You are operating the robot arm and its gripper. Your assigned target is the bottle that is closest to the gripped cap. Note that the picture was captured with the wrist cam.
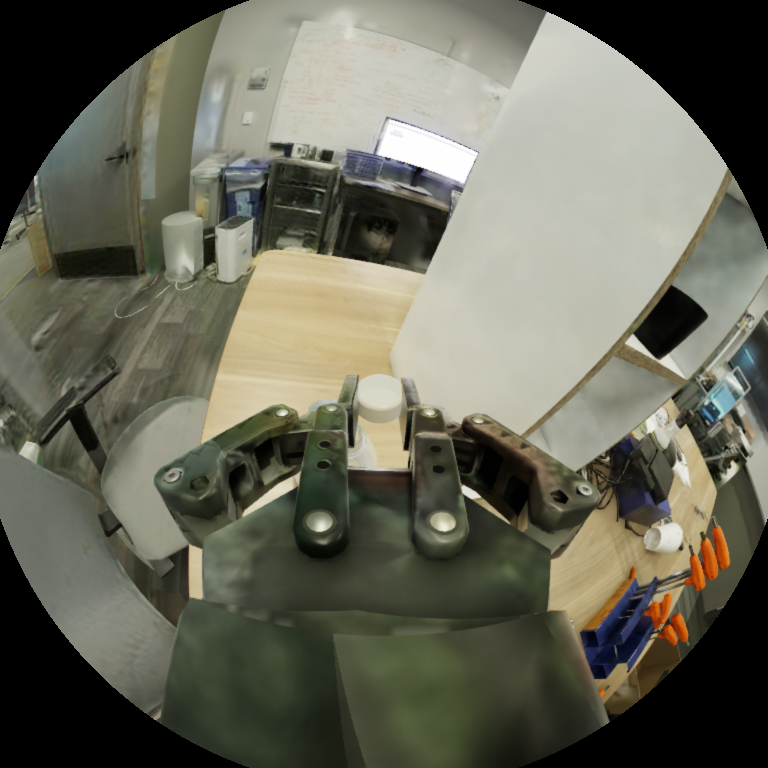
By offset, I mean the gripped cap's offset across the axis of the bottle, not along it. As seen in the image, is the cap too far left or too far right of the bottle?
Too far right

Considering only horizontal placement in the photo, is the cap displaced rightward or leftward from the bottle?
It's displaced rightward.

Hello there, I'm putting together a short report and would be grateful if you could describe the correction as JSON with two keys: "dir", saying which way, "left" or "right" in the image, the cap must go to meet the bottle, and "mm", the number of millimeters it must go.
{"dir": "left", "mm": 10.1}

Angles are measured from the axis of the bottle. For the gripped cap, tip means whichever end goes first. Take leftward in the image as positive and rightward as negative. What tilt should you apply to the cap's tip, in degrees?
15°

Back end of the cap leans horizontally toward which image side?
Left

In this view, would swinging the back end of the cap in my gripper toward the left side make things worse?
Yes
